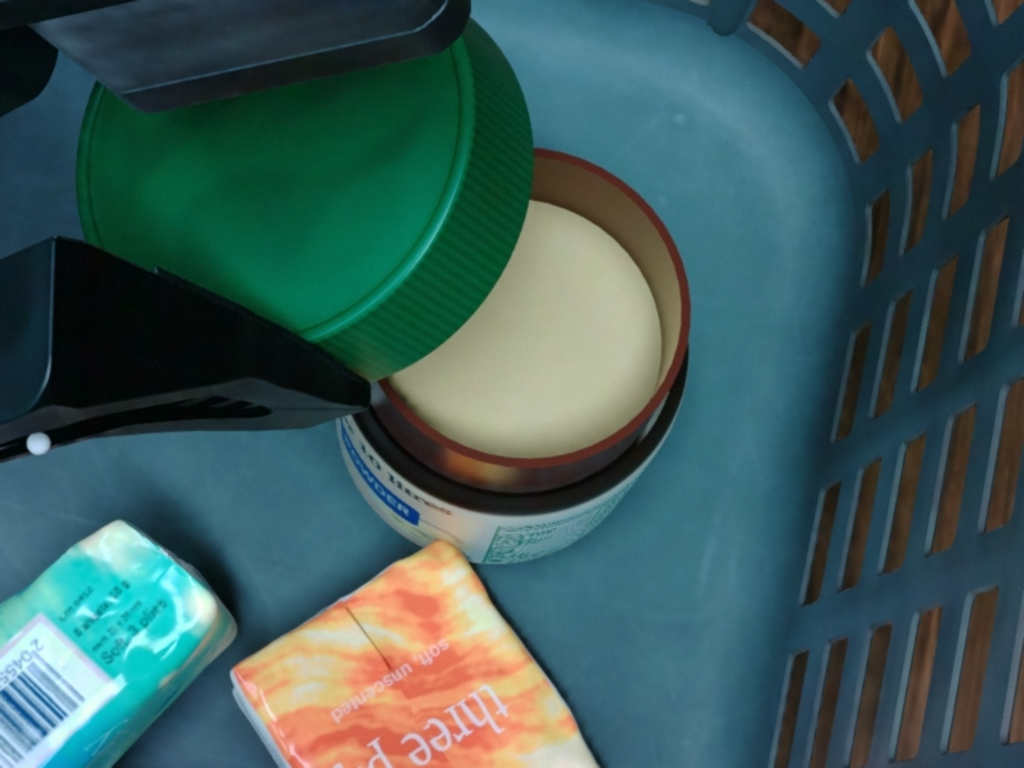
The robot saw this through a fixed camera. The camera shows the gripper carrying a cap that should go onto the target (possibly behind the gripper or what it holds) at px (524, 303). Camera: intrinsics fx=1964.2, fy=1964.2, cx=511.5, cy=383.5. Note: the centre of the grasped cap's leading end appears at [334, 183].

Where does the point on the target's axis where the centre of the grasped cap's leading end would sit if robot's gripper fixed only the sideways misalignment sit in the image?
[543, 242]

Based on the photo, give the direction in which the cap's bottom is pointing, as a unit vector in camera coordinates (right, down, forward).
[0.36, 0.21, 0.91]

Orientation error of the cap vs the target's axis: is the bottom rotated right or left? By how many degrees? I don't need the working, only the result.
Right, 26°

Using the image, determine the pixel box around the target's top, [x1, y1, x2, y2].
[355, 146, 691, 468]

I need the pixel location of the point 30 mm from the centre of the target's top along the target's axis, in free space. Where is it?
[541, 248]

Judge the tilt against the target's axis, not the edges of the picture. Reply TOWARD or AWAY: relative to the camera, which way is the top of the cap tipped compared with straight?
TOWARD

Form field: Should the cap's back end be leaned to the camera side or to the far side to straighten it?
The back end should be leaned 6° to the far side.

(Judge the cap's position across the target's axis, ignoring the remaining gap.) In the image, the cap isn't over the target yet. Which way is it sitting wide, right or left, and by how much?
Left, 34.1 mm

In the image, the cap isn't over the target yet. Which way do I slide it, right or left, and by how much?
Right, 34.1 mm

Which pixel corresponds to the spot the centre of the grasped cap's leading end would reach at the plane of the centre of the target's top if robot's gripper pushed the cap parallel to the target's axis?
[335, 250]

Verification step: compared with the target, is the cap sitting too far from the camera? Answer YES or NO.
YES

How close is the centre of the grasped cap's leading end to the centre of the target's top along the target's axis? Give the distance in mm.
33.0 mm

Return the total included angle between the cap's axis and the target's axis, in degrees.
26°
